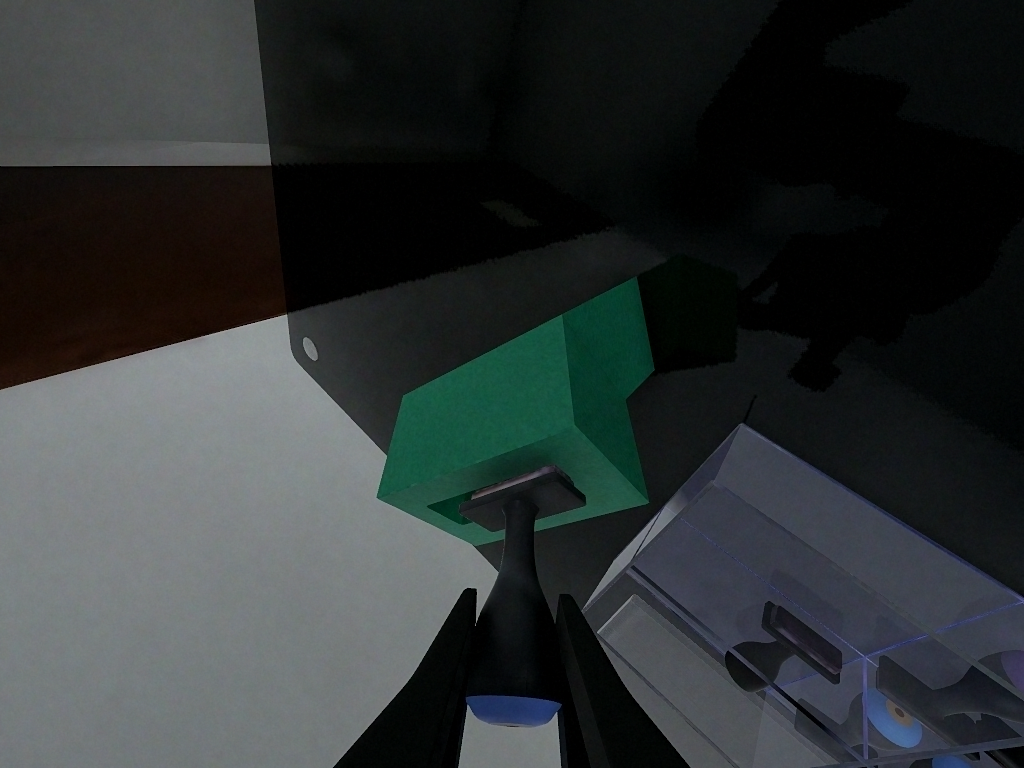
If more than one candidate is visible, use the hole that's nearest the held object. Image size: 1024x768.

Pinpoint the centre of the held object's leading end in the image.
(521, 485)

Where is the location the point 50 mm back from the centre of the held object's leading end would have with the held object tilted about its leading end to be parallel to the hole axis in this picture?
(521, 671)

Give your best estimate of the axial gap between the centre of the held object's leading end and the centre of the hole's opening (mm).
6 mm

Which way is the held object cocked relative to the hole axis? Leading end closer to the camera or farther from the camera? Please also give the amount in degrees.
Farther, 2°

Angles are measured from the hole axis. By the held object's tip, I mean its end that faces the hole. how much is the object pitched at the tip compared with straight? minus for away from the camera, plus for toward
-2°

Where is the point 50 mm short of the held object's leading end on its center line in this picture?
(514, 669)

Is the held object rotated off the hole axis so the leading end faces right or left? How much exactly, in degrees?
Right, 2°

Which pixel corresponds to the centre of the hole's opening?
(484, 503)

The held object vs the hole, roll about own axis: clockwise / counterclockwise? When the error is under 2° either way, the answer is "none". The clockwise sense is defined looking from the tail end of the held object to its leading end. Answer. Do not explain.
Counterclockwise

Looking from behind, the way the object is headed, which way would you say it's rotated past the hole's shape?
Counterclockwise.

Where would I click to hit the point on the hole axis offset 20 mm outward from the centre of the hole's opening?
(481, 556)

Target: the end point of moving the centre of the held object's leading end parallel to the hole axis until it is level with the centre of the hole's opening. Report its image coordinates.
(521, 470)

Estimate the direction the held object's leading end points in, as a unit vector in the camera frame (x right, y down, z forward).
[0.05, -0.71, 0.70]

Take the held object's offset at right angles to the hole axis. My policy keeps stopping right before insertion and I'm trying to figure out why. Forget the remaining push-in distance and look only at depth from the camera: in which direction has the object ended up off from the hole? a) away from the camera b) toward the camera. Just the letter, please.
b

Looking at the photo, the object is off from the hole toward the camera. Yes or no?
Yes
